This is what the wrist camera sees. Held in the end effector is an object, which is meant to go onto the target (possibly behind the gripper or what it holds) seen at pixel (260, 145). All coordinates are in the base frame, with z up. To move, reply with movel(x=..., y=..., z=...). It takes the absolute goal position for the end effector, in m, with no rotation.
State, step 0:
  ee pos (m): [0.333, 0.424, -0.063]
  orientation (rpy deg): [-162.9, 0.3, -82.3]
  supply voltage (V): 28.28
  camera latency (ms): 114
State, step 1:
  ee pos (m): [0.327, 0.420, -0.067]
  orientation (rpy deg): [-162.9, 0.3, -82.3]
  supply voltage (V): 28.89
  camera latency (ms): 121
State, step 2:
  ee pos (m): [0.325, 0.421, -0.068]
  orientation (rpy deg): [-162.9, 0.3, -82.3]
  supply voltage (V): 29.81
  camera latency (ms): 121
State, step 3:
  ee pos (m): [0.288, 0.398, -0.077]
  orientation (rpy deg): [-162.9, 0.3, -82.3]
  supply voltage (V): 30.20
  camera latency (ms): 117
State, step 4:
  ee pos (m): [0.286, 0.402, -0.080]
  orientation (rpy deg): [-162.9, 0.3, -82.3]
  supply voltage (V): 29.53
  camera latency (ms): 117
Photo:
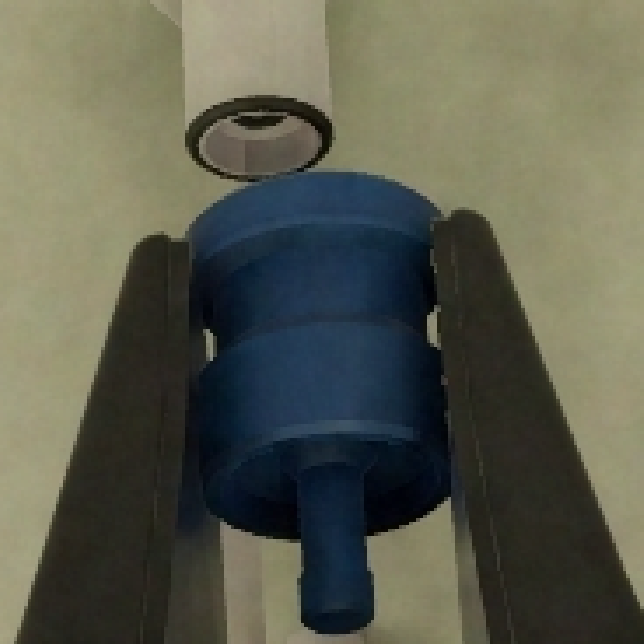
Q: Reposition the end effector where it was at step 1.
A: movel(x=0.327, y=0.420, z=-0.067)
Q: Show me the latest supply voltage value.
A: 29.53 V
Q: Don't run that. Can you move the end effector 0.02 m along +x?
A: movel(x=0.306, y=0.402, z=-0.080)
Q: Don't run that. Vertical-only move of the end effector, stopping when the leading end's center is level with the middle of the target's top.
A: movel(x=0.286, y=0.402, z=-0.086)
